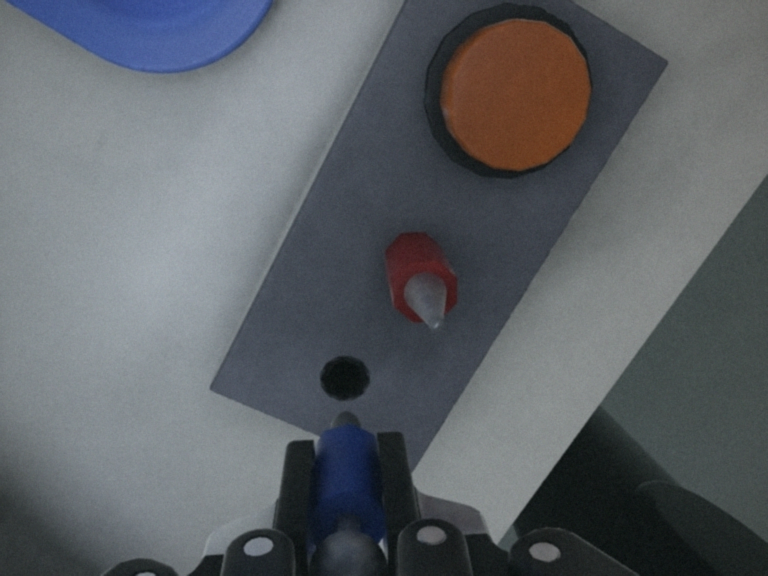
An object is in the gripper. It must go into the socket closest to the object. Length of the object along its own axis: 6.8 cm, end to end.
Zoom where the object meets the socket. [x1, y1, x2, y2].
[230, 330, 390, 490]
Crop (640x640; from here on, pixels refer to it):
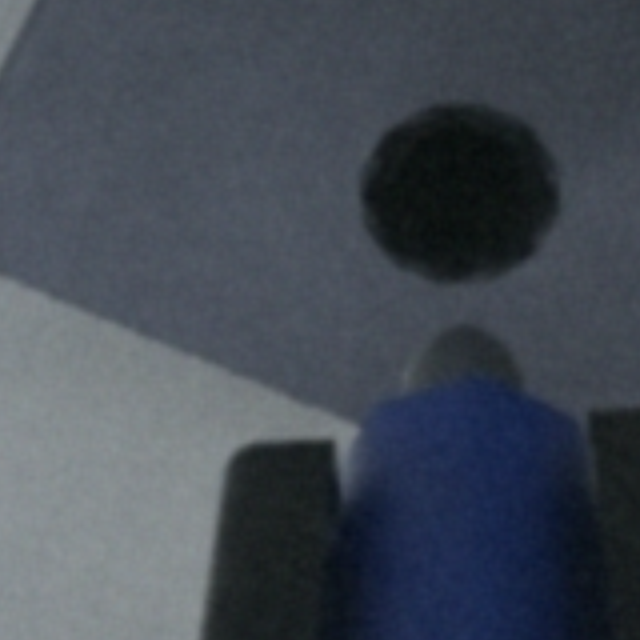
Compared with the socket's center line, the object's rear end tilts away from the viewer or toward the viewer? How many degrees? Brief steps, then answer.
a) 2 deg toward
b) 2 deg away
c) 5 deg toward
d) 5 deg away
Leading end at (464, 356)
30 mm back along its center line: (468, 607)
If it were straight, that would be at (471, 623)
The difference has a component of 15.8 px toward the viewer
At about 14.82 px/mm, that's 15.8 / 14.82 = 1.1 mm
Its rear end leans asin(1.1 / 30) = 2° that way, so its leading end points away from the viewer
=> a
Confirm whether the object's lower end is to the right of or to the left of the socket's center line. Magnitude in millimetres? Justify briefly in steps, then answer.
Leading end at (464, 356), socket at (460, 195)
Gap along the axis ≈ 23.7 mm
Pushed straight in, it lands at (459, 196)
Its miss has a component of 0.7 px to the left
Scale that way ≈ 13.27 px/mm
Offset = 0.7 / 13.27 = 0.1 mm
=> 0.1 mm left
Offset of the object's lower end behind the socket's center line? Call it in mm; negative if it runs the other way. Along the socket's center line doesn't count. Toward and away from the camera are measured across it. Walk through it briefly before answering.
Leading end at (464, 356), socket at (460, 195)
Gap along the axis ≈ 23.7 mm
Pushed straight in, it lands at (459, 196)
Its miss has a component of 1.1 px away from the viewer
Scale that way ≈ 11.91 px/mm
Offset = 1.1 / 11.91 = 0.1 mm
=> 0.1
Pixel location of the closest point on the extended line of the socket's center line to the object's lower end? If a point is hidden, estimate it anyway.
(465, 355)
